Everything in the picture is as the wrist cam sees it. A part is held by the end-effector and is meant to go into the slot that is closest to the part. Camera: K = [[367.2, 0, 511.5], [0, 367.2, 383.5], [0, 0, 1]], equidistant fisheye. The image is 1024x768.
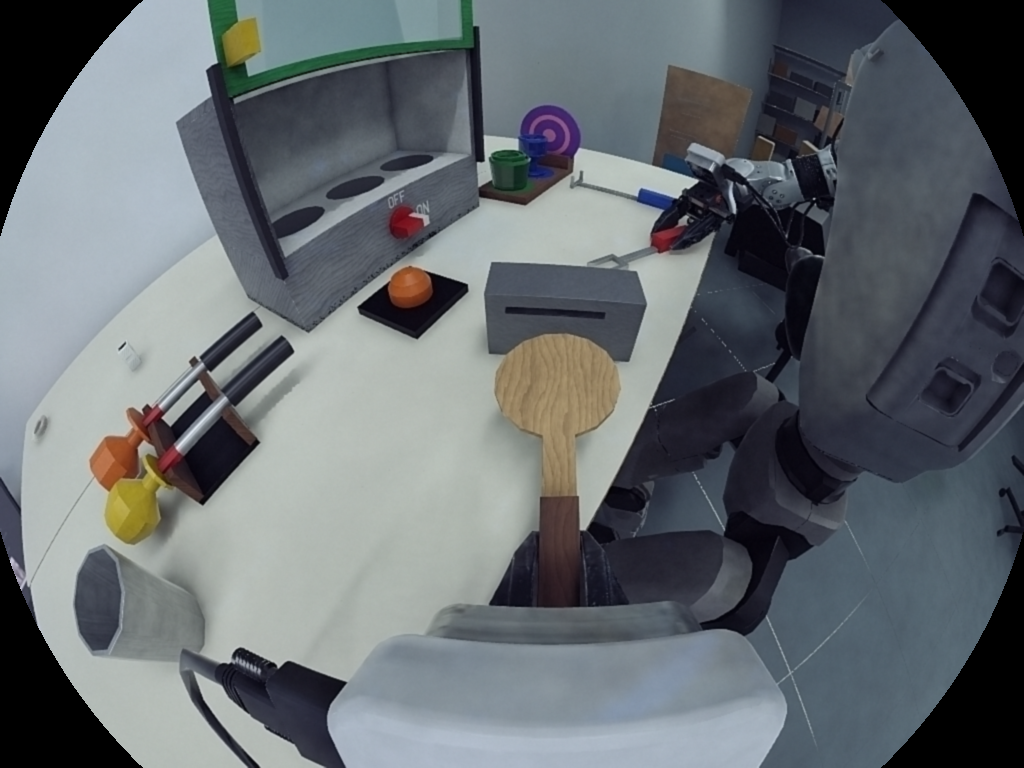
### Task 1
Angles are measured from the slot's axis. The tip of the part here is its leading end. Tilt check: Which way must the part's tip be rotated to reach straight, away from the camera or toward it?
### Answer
The tip must be rotated 4° away from the camera.

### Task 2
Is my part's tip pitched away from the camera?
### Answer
No.

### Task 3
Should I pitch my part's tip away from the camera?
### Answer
Yes.

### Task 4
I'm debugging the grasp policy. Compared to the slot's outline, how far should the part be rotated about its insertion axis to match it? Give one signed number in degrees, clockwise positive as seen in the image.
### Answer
6°

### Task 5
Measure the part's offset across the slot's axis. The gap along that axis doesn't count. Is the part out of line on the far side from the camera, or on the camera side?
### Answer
On the camera side, 11.8 mm.

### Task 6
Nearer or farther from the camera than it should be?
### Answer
nearer

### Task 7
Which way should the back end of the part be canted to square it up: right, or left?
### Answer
It should be canted left.

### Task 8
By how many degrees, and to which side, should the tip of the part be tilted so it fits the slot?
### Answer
2° to the right

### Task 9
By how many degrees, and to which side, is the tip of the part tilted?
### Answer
2° to the left
